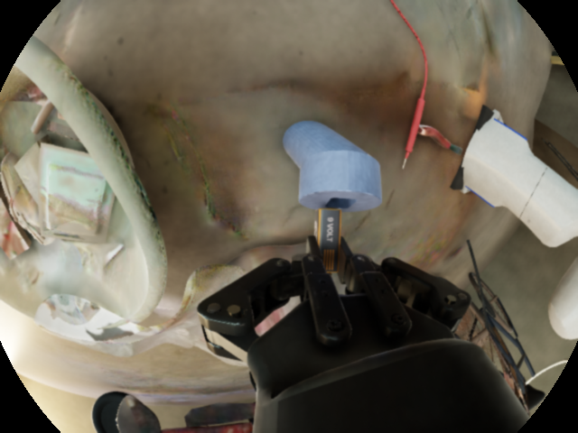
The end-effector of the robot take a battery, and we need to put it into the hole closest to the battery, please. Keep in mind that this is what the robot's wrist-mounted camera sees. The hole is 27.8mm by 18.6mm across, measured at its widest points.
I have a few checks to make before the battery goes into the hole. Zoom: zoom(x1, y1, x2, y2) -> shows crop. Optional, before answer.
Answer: zoom(250, 170, 370, 290)
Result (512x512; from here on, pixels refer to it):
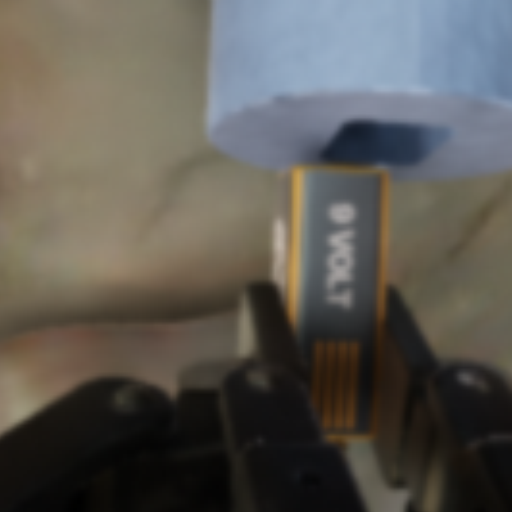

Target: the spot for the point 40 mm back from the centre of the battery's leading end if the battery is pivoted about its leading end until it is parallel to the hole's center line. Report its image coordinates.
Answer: (321, 400)

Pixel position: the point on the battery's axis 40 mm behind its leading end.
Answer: (320, 397)

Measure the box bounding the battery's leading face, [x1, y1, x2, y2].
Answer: [274, 164, 393, 179]

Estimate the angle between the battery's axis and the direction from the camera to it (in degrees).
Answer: 86°

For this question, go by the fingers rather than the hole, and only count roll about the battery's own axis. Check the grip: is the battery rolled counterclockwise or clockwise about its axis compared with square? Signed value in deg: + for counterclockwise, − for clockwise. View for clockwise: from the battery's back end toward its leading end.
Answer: 1

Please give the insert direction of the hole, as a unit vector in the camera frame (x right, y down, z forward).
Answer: [0.06, -0.98, 0.18]

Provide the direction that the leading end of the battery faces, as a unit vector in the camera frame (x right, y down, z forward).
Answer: [0.04, -1.00, 0.04]

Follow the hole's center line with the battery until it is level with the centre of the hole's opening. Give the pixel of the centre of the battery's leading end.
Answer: (330, 156)

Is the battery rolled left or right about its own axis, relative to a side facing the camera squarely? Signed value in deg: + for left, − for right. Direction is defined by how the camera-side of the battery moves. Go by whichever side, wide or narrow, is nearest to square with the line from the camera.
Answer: -10

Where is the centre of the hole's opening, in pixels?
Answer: (384, 144)

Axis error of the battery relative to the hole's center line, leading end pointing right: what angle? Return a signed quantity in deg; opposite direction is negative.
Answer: 0

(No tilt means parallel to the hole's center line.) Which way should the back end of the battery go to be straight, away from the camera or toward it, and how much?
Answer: Toward the camera, 8 degrees.

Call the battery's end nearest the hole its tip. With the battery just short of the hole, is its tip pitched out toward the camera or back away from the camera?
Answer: Out toward the camera

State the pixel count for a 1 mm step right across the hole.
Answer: 5.9

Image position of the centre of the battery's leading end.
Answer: (329, 172)

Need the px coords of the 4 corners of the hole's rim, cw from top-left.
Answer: (346, 119), (462, 127), (415, 166), (316, 159)

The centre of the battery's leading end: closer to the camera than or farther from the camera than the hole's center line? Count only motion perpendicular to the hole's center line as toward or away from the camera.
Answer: farther

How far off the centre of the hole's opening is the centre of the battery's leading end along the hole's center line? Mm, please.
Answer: 3 mm
